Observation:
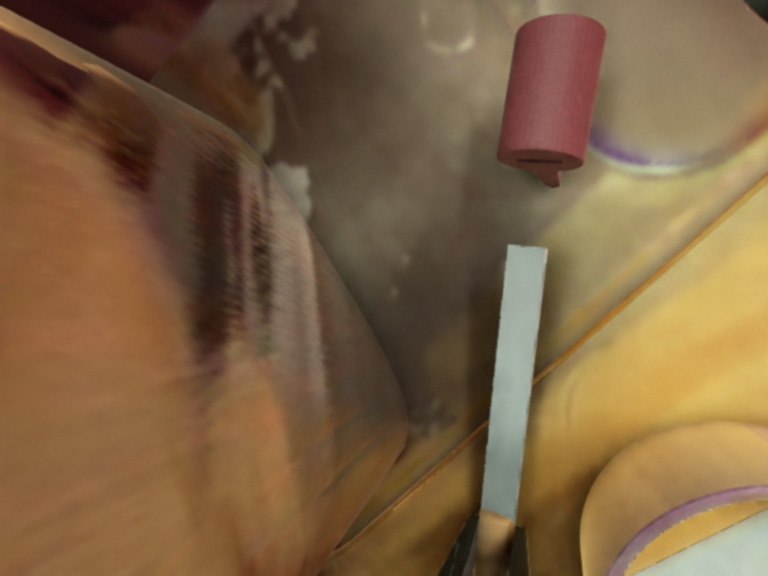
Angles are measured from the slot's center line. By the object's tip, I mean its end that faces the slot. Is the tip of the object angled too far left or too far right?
Too far left
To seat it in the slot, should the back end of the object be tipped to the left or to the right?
left
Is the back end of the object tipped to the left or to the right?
right
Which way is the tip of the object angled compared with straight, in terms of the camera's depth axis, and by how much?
Toward the camera, 9.0°
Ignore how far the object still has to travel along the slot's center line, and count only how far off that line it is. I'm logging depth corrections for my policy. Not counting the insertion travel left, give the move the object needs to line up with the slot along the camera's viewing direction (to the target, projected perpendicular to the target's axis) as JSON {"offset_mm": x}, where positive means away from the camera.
{"offset_mm": -2}
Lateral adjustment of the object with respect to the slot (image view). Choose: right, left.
Left
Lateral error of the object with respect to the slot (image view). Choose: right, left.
Right
